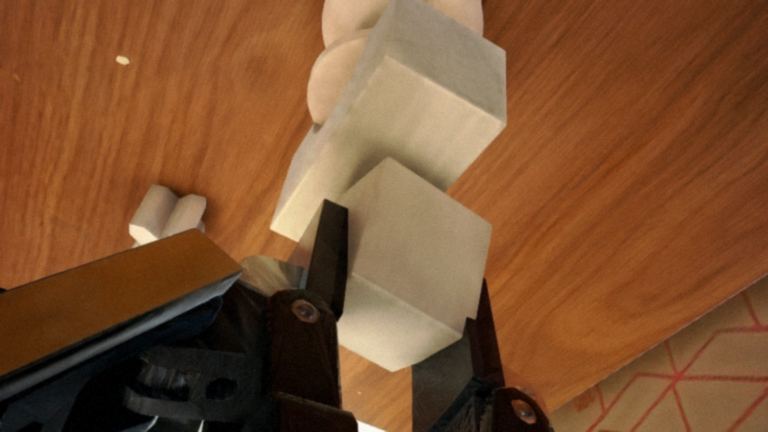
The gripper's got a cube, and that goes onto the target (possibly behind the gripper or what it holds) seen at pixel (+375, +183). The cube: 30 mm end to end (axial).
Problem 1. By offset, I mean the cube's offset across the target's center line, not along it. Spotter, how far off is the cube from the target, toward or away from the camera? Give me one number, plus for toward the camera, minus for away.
-3.7 mm
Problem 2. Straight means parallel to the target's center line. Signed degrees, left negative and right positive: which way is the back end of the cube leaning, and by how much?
-5°
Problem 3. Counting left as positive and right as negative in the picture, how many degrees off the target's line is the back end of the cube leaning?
5°
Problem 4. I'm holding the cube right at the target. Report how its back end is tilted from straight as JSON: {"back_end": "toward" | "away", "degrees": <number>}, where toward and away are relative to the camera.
{"back_end": "away", "degrees": 9}
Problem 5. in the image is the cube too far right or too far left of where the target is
too far right
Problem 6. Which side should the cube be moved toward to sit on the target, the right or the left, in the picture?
left
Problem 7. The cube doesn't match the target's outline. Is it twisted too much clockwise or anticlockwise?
clockwise
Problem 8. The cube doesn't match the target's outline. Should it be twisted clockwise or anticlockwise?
anticlockwise
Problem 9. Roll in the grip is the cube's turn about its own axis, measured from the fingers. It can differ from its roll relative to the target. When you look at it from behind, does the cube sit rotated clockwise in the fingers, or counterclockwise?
clockwise
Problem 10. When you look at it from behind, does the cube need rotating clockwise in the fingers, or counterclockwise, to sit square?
counterclockwise
